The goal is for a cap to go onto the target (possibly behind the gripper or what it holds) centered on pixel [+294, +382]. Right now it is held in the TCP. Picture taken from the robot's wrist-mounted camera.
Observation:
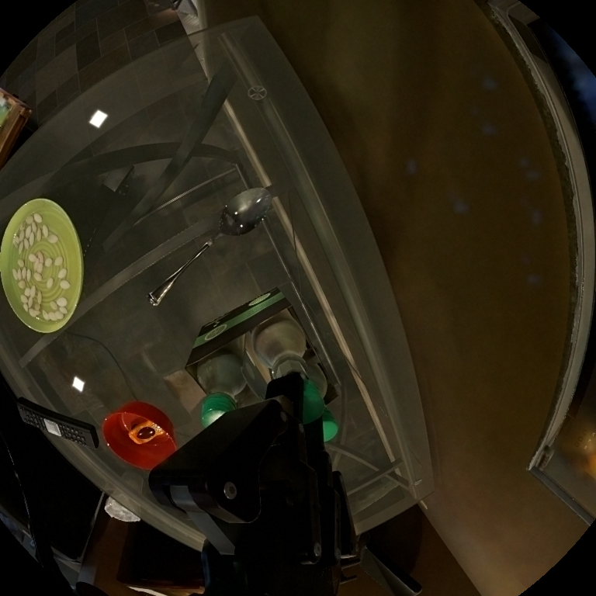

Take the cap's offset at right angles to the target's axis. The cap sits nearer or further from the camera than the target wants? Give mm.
Further, 5 mm.
